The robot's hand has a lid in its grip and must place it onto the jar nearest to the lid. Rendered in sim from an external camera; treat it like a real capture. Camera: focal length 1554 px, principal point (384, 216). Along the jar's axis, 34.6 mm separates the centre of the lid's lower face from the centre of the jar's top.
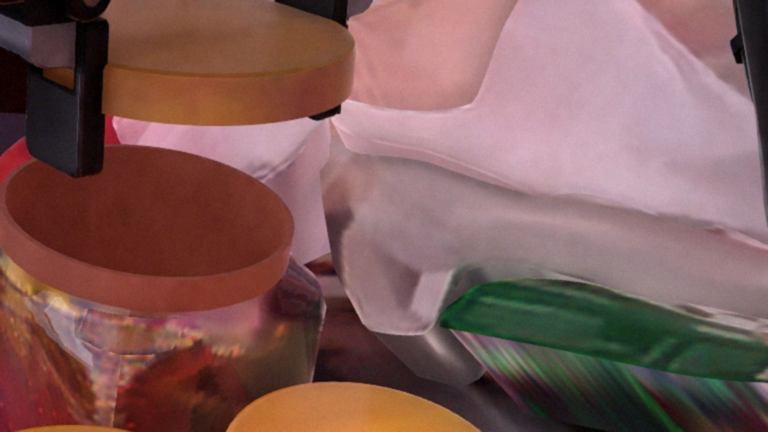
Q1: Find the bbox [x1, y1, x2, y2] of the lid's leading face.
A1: [29, 31, 352, 125]

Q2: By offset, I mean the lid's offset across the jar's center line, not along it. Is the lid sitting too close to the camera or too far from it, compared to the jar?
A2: Too far

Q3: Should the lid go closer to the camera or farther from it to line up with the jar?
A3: Closer

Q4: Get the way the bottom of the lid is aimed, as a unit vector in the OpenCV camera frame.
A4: [-0.08, 0.93, 0.37]

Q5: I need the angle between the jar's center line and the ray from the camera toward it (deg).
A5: 63.5

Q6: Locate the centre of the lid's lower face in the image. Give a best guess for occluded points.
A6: (193, 74)

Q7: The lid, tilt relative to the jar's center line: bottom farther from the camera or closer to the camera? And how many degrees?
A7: 4.7 degrees closer

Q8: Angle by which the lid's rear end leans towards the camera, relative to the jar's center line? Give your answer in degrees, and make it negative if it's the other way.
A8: -4.7

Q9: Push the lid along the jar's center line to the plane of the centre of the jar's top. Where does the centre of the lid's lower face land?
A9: (176, 199)

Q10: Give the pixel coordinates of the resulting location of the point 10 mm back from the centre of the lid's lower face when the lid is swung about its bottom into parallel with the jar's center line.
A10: (199, 36)

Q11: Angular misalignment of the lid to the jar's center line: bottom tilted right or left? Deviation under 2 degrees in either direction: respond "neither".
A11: Right

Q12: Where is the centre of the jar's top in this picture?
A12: (149, 206)

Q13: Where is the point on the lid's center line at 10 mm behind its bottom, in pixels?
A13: (195, 34)
